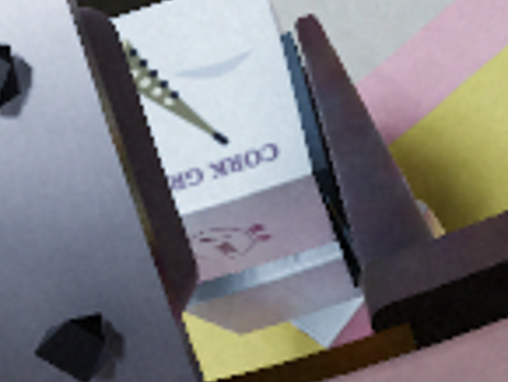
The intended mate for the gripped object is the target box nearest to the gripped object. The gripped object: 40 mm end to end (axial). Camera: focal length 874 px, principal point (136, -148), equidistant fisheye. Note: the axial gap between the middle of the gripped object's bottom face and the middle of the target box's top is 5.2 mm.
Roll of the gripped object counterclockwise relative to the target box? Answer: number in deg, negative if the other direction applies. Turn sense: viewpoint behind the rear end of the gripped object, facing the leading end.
1
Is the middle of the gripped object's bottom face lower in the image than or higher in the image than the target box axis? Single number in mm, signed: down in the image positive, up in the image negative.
1
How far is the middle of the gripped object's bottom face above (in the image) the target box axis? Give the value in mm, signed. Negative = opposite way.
-1
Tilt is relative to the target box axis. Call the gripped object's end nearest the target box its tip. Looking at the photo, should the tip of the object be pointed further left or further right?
It should be pointed further right.
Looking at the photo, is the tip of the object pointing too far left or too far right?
It's pointing too far left.
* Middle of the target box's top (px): (243, 182)
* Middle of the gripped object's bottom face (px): (232, 177)
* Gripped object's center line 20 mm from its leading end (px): (205, 142)
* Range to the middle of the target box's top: 18.4 cm
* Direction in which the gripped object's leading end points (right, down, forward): [0.33, 0.63, 0.70]
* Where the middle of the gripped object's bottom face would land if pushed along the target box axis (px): (242, 185)
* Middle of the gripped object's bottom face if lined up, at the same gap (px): (234, 174)
